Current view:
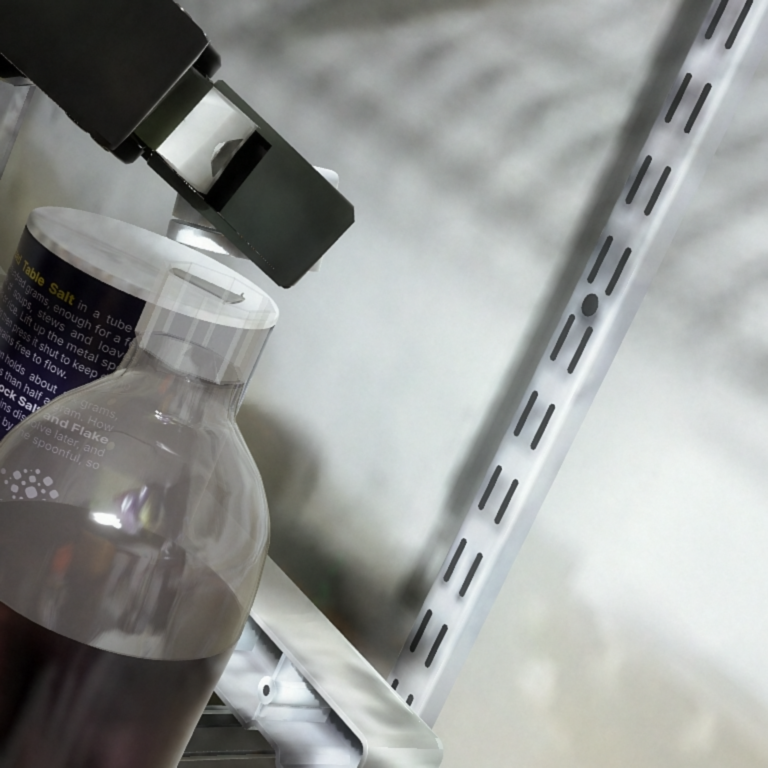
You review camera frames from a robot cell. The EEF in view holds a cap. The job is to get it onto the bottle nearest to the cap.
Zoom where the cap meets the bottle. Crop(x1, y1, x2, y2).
crop(130, 130, 400, 400)
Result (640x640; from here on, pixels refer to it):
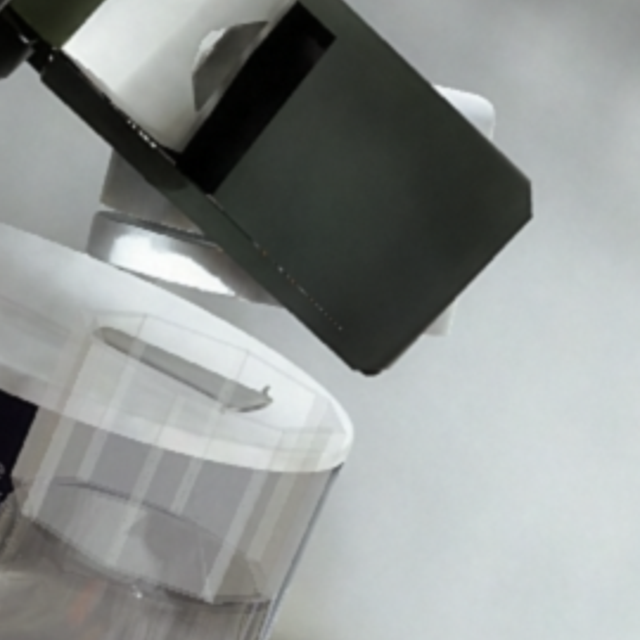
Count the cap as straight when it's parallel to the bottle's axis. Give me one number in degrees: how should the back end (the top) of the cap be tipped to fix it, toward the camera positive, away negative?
+10°
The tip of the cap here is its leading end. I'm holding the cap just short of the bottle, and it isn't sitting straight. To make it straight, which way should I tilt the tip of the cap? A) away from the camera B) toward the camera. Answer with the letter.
A
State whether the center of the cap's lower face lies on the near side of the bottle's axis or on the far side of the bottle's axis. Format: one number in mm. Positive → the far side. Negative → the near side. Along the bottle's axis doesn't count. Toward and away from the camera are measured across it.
-17.3
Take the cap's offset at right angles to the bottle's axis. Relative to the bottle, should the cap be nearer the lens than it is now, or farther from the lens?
Farther
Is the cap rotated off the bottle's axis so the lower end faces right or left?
right
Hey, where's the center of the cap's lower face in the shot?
(267, 295)
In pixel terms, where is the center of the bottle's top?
(214, 369)
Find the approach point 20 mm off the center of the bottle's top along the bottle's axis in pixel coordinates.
(298, 169)
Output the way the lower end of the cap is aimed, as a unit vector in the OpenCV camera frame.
[-0.22, 0.97, 0.11]
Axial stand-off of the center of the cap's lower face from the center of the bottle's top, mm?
12.3 mm
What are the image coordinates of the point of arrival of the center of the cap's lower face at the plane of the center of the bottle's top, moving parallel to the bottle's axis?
(213, 424)
